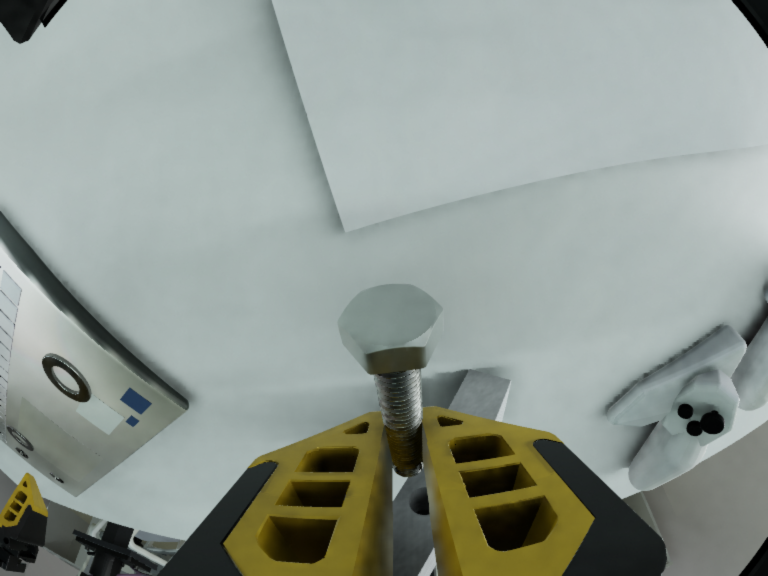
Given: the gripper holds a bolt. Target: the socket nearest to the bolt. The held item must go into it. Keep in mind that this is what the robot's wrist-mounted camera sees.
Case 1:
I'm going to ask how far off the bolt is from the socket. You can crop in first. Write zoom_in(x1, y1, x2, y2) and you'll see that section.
zoom_in(330, 360, 520, 550)
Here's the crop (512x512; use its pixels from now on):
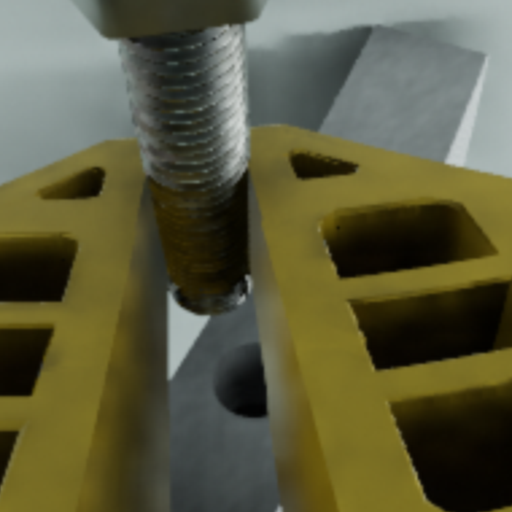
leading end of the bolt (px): (211, 282)
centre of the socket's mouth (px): (255, 379)
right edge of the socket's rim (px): (299, 377)
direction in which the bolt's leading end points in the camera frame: [0.10, 0.79, 0.61]
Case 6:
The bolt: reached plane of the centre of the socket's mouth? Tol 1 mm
no
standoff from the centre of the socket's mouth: 15.9 mm
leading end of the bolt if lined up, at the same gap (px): (255, 321)
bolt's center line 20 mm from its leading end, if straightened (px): (203, 178)
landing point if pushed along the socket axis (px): (215, 344)
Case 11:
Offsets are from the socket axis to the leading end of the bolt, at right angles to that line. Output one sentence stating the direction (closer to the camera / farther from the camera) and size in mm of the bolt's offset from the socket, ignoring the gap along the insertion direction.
The bolt is 5.3 mm farther from the camera.
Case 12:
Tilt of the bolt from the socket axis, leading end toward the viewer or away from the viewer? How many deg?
7° away
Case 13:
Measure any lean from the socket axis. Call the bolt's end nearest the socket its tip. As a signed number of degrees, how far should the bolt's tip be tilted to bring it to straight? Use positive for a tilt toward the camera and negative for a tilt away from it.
+7°
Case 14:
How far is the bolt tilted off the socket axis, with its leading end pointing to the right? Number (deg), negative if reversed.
1
